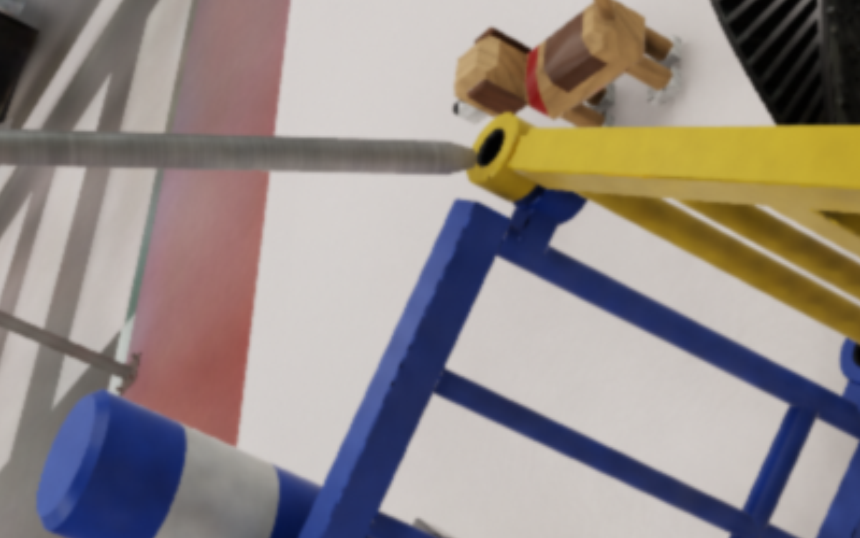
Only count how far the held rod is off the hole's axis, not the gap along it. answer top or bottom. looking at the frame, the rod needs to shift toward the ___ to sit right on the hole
top

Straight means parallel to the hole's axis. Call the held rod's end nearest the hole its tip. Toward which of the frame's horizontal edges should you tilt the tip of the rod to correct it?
Toward the bottom edge

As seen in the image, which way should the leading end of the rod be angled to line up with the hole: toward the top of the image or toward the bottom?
bottom

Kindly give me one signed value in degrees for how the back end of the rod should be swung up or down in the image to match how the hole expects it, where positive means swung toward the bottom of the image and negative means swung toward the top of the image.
-24°
